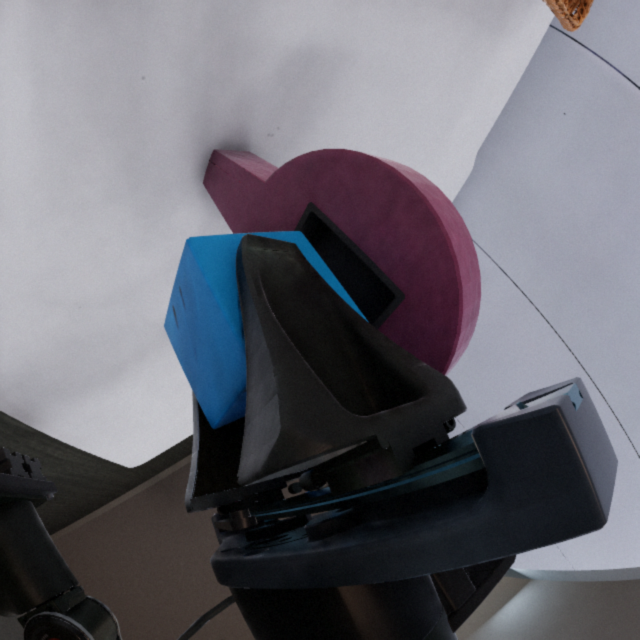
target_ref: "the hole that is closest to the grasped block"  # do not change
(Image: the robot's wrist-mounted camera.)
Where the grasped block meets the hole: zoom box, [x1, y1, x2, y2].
[170, 130, 470, 430]
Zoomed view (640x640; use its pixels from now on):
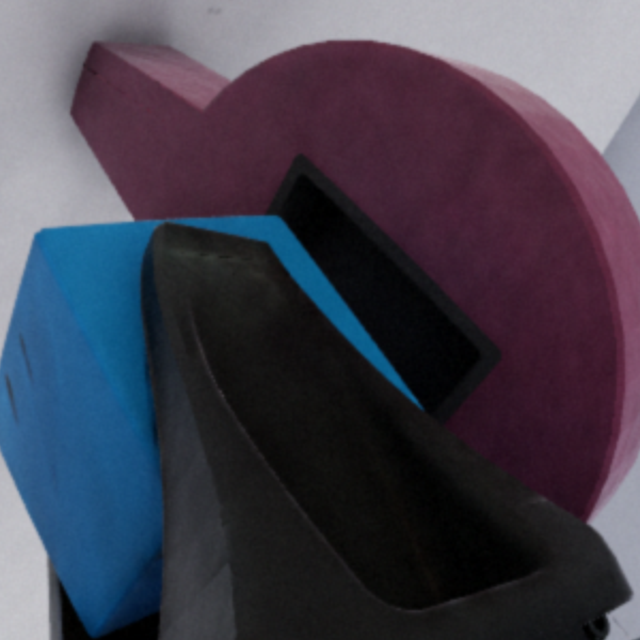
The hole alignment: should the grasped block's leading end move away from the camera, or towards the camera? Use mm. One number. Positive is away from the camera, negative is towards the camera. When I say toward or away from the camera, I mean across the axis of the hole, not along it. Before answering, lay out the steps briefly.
Leading end at [286, 390], hole at [323, 350]
Gap along the axis ≈ 11.3 mm
Pushed straight in, it lands at [323, 377]
Its miss has a component of 8.1 px away from the camera
Scale that way ≈ 3.49 px/mm
Offset = 8.1 / 3.49 = 2.3 mm
=> -2.3
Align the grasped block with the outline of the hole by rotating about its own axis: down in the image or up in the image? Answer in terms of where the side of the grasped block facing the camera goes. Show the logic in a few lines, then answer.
Across its leading end, its midline runs from [226, 299] to [355, 493]
Matched to the hole, that would run from [223, 305] to [359, 488]
So it's rolled about 4° down in the image
=> up
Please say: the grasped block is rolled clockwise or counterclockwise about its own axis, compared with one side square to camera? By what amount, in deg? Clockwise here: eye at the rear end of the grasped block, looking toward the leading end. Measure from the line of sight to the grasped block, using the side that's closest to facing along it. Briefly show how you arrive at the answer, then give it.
Across its leading end, its midline runs from [226, 299] to [355, 493]
Square to the camera, that would run from [255, 272] to [318, 509]
So it's rolled about 27° counterclockwise
=> 27° counterclockwise
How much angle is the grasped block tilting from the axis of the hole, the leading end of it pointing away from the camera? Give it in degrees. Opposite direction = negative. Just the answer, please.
-1
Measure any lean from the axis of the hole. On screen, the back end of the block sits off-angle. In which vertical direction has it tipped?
Up
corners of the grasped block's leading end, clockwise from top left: [280, 211], [433, 418], [293, 550], [184, 372]
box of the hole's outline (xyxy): [208, 170, 483, 515]
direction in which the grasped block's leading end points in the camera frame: [0.69, -0.21, 0.69]
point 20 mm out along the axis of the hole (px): [254, 373]
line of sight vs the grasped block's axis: 48°
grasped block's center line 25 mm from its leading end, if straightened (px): [189, 427]
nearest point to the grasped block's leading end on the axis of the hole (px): [285, 363]
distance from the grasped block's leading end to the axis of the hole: 5.8 mm
